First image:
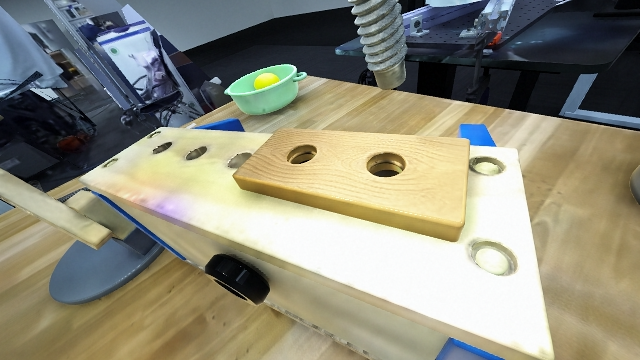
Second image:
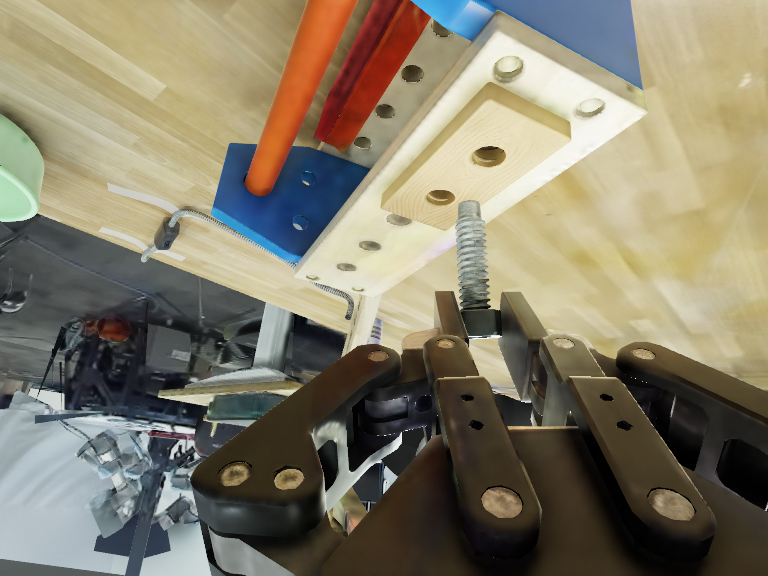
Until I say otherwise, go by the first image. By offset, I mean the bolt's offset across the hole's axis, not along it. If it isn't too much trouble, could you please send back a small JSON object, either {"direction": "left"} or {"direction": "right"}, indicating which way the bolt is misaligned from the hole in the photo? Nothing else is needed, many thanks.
{"direction": "right"}
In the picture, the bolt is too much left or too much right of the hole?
Too much right
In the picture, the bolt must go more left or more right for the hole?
More left
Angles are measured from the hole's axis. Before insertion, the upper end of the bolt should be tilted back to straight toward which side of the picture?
Right
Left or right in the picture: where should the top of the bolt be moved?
Right
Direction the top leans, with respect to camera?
Toward the camera.
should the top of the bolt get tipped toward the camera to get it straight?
no
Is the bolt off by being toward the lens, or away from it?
Away from the lens, 9 mm.
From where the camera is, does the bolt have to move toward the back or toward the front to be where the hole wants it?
front
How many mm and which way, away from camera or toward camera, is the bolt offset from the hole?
9 mm away from the camera.
